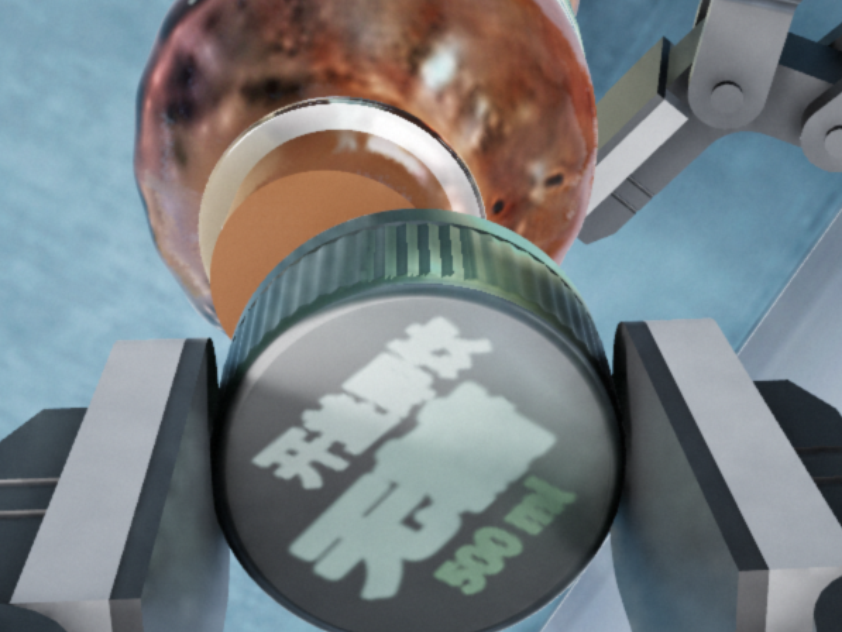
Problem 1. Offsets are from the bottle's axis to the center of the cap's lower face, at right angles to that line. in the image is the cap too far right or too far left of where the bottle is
too far right
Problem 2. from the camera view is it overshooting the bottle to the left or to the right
to the right
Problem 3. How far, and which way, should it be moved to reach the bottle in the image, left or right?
9.1 mm left
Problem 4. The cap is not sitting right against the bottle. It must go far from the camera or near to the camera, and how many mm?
Far from the camera, by 6.9 mm.
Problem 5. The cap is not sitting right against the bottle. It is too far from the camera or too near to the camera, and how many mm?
Too near to the camera, by 6.9 mm.
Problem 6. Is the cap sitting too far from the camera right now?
No
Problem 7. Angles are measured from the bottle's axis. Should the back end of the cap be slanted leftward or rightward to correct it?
It should be slanted leftward.
